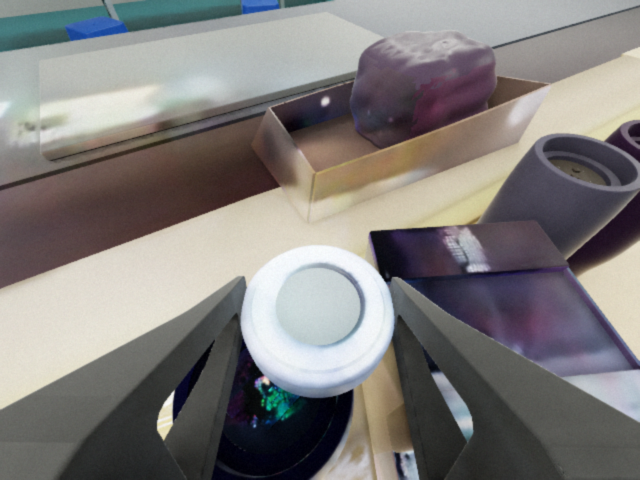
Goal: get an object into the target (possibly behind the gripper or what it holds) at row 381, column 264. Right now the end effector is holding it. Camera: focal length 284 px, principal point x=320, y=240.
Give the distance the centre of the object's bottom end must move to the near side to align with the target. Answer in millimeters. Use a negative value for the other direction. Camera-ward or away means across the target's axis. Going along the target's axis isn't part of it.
14.1
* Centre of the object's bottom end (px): x=317, y=319
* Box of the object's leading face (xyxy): [246, 262, 388, 397]
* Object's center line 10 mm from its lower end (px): x=317, y=308
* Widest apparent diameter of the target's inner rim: 169 px
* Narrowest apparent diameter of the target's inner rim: 145 px
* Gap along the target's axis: 14.2 mm
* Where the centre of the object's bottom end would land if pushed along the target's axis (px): x=317, y=331
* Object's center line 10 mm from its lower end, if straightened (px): x=317, y=308
